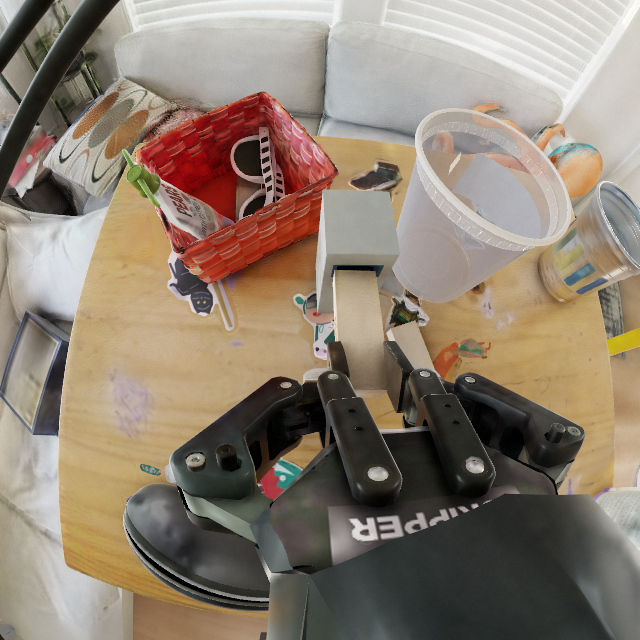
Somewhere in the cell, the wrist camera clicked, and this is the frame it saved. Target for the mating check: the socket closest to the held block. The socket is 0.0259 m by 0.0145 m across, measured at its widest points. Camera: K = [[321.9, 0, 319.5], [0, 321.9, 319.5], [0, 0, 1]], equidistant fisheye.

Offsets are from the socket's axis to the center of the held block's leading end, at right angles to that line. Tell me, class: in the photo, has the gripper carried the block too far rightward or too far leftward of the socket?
It has carried it too far leftward.
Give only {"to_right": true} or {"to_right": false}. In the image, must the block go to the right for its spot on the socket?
{"to_right": true}
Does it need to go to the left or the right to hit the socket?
right
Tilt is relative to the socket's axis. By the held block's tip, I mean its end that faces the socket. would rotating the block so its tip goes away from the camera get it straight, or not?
no
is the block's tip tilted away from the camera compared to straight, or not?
yes
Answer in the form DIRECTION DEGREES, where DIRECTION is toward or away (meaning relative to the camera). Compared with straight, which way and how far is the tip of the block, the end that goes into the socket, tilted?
away 13
